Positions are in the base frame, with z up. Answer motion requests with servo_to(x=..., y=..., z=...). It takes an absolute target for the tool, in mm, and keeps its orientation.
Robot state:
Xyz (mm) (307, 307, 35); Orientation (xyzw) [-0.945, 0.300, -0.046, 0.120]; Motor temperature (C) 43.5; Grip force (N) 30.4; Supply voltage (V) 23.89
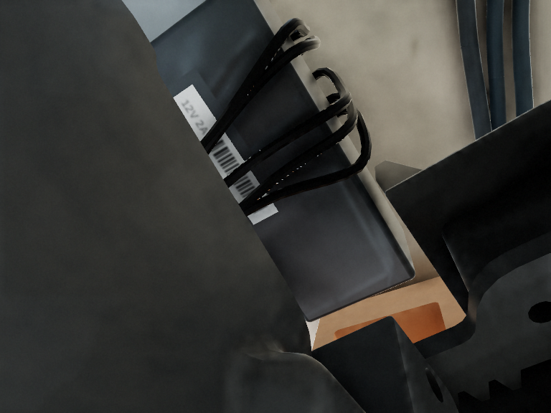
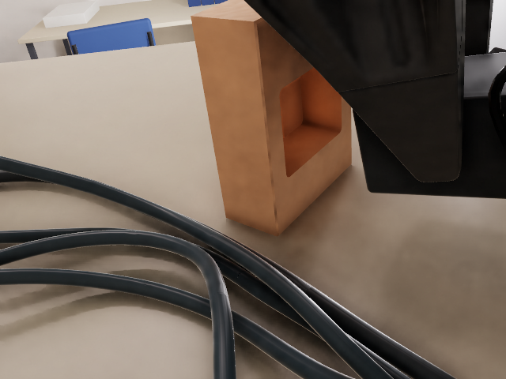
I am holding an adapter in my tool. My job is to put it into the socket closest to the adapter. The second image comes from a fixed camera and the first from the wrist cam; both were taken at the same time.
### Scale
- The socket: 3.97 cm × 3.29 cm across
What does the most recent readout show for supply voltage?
23.89 V
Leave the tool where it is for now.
servo_to(x=307, y=307, z=35)
